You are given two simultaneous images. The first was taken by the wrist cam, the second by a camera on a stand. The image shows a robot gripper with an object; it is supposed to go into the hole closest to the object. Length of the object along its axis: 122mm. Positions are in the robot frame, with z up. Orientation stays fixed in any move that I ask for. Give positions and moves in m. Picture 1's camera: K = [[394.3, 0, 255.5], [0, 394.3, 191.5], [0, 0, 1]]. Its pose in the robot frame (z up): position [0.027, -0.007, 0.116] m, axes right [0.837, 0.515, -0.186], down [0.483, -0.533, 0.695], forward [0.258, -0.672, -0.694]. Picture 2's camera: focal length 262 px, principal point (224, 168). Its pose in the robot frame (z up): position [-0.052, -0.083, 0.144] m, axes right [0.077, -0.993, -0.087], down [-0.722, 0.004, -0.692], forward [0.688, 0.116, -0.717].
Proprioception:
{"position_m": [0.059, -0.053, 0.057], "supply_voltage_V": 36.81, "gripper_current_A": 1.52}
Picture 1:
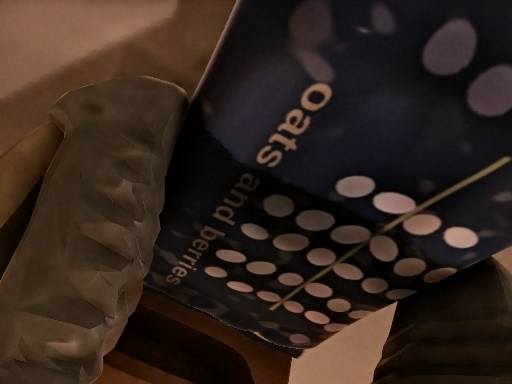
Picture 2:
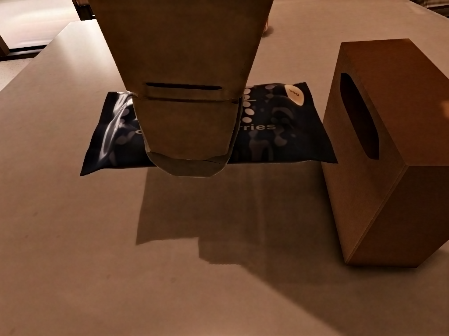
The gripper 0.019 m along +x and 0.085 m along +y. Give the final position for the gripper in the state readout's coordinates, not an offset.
[0.078, 0.032, 0.057]
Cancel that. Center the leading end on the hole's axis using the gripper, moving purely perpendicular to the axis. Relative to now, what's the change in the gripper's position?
[-0.004, 0.000, 0.006]
